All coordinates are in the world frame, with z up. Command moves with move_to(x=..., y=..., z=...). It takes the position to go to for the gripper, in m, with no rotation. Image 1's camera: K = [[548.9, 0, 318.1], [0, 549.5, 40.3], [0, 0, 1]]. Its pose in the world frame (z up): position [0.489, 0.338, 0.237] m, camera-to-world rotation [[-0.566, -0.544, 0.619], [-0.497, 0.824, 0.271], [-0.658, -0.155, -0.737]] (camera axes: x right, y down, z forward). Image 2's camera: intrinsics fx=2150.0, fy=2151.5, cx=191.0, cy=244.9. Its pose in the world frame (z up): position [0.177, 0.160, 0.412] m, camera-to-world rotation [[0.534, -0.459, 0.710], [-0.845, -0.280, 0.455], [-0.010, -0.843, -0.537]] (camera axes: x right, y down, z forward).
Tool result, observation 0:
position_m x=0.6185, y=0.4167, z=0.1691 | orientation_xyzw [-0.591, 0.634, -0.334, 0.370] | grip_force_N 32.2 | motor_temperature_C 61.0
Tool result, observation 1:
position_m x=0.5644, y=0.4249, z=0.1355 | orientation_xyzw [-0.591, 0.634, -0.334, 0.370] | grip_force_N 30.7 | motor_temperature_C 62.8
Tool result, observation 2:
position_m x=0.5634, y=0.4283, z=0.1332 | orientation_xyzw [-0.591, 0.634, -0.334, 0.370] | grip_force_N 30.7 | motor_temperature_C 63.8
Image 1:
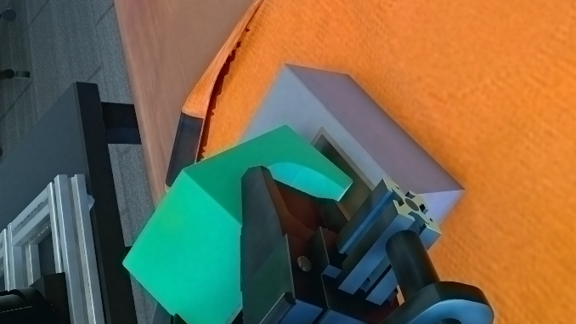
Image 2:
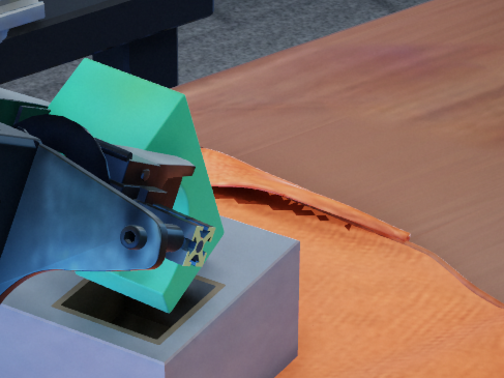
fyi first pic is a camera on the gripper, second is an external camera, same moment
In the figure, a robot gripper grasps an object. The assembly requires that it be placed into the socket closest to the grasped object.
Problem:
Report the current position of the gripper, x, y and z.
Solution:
x=0.5634, y=0.4283, z=0.1332
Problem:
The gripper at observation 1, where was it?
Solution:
x=0.5644, y=0.4249, z=0.1355
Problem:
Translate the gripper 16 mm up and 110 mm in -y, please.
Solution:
move_to(x=0.5634, y=0.3183, z=0.1492)
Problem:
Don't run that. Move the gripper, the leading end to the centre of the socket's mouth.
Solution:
move_to(x=0.5575, y=0.4285, z=0.1232)
